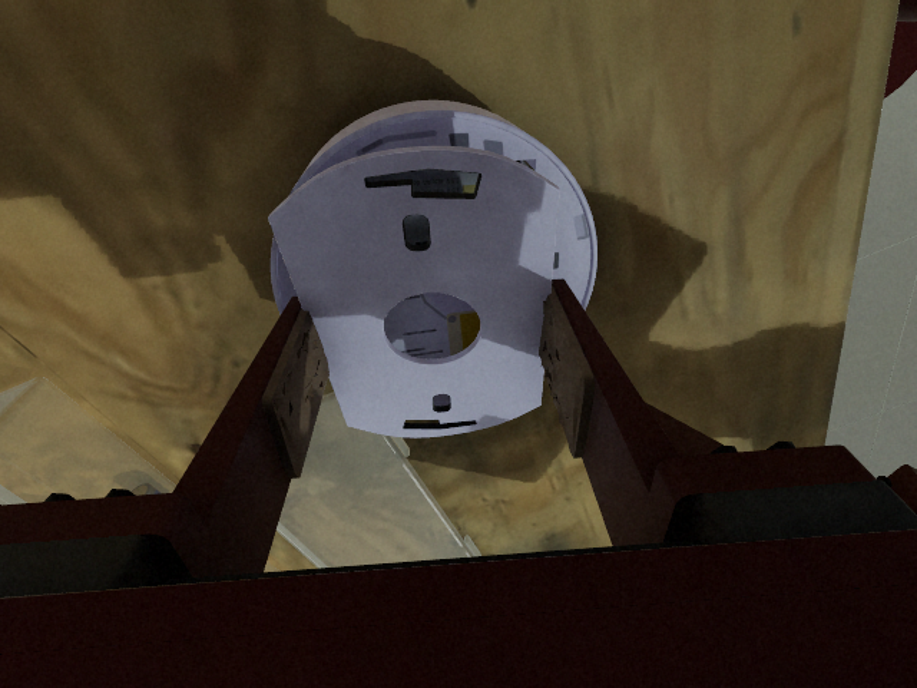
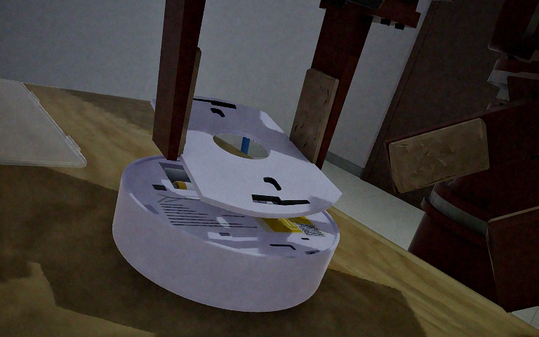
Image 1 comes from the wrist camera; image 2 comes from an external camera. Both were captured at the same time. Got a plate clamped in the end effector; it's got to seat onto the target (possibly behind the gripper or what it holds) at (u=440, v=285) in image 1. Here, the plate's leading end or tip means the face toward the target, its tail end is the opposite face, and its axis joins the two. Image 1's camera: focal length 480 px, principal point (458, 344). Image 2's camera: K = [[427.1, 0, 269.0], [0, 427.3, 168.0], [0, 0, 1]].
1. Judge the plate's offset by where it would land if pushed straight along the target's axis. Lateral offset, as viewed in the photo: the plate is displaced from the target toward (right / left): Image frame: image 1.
Left
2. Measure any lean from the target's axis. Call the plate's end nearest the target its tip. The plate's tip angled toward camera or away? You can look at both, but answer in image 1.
toward
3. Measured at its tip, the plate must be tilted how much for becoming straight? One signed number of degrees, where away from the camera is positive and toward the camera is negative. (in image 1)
+10°
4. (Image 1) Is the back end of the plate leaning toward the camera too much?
No
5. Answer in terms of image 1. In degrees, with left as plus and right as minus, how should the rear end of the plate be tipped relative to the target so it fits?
-5°
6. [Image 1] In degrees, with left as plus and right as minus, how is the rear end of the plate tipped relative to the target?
+5°
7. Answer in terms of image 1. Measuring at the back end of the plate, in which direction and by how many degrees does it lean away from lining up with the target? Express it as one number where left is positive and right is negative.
+5°
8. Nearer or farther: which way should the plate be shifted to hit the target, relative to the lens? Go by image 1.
Farther
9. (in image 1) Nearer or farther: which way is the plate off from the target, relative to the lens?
Nearer
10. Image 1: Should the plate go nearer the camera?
No
